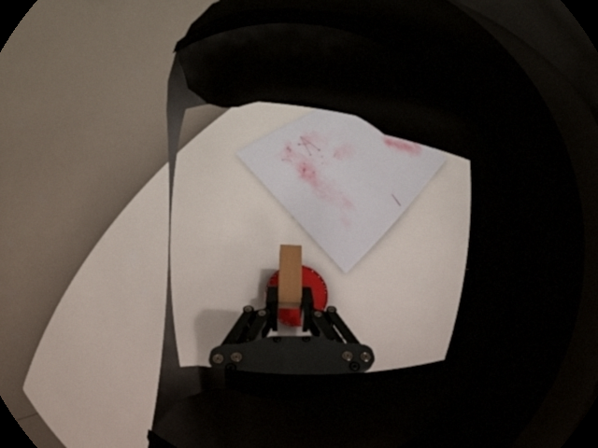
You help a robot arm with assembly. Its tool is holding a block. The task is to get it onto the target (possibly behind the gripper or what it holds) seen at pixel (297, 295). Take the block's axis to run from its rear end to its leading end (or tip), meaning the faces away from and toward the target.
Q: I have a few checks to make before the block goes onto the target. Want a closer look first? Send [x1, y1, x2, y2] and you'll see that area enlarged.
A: [180, 220, 360, 400]
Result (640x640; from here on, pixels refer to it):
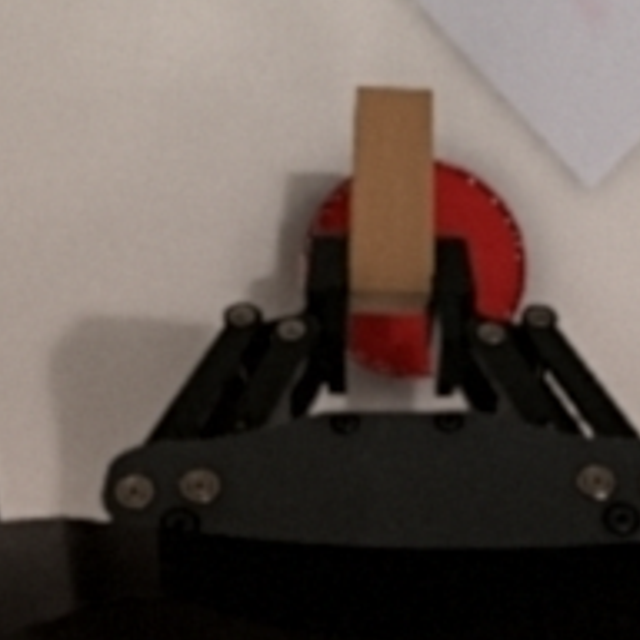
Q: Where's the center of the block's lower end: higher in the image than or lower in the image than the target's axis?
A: higher
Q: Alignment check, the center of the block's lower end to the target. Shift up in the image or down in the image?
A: down
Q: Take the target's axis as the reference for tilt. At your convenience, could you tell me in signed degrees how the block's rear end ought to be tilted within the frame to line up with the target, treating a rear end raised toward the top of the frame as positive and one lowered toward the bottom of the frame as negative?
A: -8°
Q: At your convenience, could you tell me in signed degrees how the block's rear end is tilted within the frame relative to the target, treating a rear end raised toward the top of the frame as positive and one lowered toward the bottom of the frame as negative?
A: +8°
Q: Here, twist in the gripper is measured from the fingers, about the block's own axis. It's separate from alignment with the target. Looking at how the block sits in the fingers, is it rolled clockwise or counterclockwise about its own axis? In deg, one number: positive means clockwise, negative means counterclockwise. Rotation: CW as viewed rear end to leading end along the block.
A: +1
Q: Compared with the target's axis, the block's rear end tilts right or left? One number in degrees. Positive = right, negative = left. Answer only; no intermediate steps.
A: -5
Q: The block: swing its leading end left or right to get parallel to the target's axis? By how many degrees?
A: left, 5°
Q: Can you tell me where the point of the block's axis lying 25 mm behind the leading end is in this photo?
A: (391, 191)
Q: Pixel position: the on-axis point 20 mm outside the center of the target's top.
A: (432, 260)
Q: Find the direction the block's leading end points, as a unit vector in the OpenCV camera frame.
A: [-0.09, 0.48, 0.87]
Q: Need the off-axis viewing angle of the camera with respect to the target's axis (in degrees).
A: 11°
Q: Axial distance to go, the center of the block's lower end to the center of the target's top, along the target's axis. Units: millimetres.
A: Unclear from nearly end-on: probably 21 to 46 mm. A side view would settle it.
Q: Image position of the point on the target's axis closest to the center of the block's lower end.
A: (445, 255)
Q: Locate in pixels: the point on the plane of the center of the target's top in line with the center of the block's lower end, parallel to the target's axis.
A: (368, 236)
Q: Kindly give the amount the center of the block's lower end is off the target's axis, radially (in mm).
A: 16.3 mm
